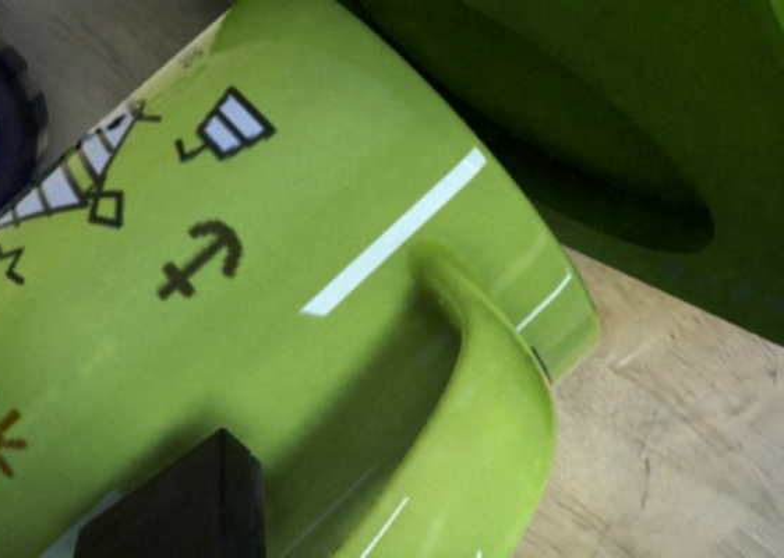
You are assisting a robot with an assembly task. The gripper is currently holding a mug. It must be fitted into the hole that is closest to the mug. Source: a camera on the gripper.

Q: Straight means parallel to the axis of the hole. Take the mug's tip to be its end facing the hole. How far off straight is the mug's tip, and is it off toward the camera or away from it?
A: 1.6°, away from the camera

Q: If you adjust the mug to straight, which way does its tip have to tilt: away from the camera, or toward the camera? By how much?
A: Toward the camera, 1.6 degrees

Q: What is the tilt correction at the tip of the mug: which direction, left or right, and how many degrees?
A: Left, 13.5°

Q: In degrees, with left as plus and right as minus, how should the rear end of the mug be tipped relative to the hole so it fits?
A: -13.5°

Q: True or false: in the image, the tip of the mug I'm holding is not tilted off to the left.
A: True

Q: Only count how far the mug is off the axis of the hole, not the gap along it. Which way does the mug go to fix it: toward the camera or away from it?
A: Away from the camera, 4.7 mm.

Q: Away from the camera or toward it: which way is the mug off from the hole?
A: toward

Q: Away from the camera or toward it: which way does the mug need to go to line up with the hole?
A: away

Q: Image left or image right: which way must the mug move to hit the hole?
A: Image right
